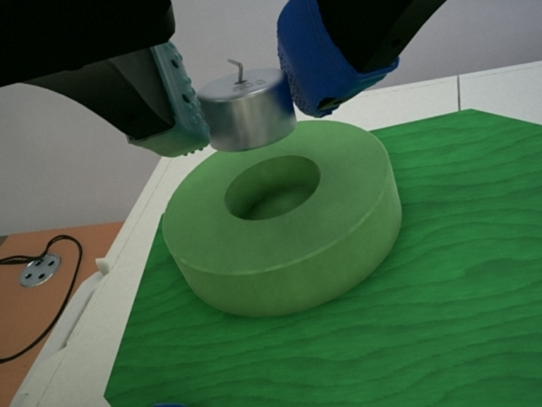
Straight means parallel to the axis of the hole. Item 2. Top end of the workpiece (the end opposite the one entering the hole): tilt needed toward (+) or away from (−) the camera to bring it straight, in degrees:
10°
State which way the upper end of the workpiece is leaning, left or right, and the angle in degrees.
Right, 7 degrees
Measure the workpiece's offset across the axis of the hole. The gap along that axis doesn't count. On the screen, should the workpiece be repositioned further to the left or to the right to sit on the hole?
It should be repositioned further to the left.
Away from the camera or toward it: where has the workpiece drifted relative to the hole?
Away from it
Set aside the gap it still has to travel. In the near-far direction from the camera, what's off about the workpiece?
It's too far from the camera.
